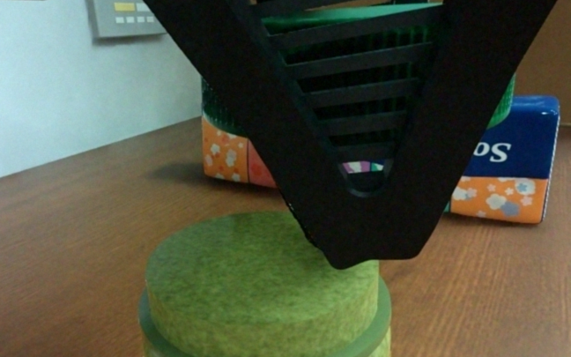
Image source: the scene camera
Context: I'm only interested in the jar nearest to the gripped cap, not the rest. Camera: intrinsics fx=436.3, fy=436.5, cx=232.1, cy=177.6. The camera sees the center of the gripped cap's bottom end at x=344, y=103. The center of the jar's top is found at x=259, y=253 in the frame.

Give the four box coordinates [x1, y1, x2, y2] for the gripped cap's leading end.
[203, 79, 508, 148]

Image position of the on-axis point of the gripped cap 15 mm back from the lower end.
x=345, y=36

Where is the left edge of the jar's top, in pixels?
x=149, y=253

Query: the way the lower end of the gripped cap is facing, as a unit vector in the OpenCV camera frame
[0.07, 0.93, 0.37]

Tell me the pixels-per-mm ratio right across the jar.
3.9

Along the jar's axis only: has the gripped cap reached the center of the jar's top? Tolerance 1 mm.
No

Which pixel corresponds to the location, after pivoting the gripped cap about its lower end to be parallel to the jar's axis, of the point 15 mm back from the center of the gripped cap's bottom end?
x=344, y=36

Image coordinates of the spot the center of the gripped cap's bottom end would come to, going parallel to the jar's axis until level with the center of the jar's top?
x=342, y=245

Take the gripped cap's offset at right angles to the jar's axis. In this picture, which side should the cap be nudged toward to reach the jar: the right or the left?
It should be nudged toward the left.

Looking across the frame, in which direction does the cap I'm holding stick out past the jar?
To the right.

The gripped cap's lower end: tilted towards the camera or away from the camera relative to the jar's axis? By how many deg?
3 degrees away

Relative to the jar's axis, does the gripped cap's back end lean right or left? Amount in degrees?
1 degree right

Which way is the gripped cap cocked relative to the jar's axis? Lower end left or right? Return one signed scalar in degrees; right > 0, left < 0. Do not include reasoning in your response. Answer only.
-1

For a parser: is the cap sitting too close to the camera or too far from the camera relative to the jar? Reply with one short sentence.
It is too far from the camera.
